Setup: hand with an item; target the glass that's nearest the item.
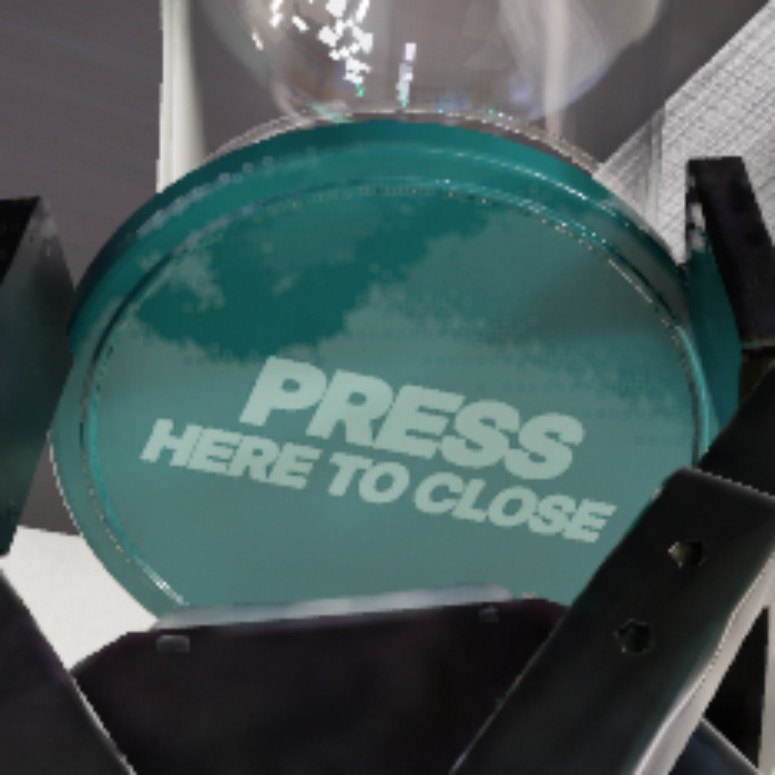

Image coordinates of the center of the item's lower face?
[398, 419]
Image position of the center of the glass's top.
[410, 283]
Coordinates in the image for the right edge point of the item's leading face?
[720, 430]
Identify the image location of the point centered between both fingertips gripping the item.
[384, 198]
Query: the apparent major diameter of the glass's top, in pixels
503
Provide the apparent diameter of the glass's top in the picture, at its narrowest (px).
321
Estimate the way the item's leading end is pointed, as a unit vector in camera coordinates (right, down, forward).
[-0.11, -0.45, 0.89]
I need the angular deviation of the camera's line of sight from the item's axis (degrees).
36
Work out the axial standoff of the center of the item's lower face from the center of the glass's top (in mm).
24
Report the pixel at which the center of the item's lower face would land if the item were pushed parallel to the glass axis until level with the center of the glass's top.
[407, 281]
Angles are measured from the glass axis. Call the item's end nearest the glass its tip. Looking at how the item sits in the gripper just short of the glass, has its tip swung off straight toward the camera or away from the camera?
Its tip has swung 19° away from the camera.
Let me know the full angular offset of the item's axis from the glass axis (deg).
19
